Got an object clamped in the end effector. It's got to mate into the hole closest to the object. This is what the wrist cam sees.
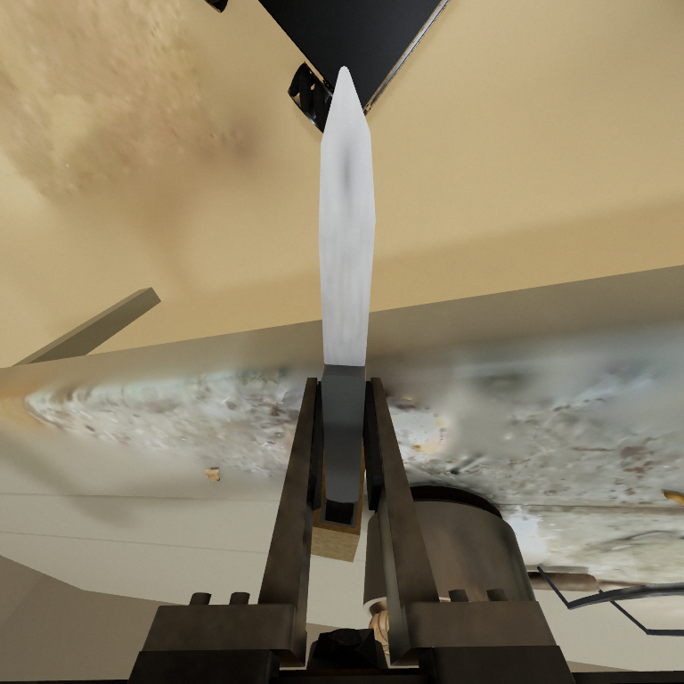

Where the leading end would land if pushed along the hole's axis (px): [339, 516]
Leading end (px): [342, 491]
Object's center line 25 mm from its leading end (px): [343, 468]
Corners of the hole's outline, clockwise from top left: [326, 498], [354, 503], [352, 525], [322, 519]

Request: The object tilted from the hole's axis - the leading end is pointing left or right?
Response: Right

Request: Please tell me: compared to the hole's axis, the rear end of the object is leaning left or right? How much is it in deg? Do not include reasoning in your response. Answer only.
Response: 4° left
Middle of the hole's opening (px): [338, 511]

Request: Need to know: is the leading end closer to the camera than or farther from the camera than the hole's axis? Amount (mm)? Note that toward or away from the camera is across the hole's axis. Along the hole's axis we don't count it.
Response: 2.9 mm closer

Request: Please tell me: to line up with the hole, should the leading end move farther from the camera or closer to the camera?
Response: Farther
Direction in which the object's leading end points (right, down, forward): [0.00, 0.80, 0.60]

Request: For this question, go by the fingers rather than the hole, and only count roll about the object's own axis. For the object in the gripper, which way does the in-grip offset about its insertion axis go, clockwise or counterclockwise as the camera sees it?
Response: clockwise

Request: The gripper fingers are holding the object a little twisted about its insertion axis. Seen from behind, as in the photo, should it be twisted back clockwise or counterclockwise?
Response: Counterclockwise

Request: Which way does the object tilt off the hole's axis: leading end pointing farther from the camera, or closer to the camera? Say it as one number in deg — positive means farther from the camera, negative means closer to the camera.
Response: 1

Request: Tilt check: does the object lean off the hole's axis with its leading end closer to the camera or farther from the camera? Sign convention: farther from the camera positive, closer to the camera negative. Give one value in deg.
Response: 1
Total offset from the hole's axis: 3.0 mm
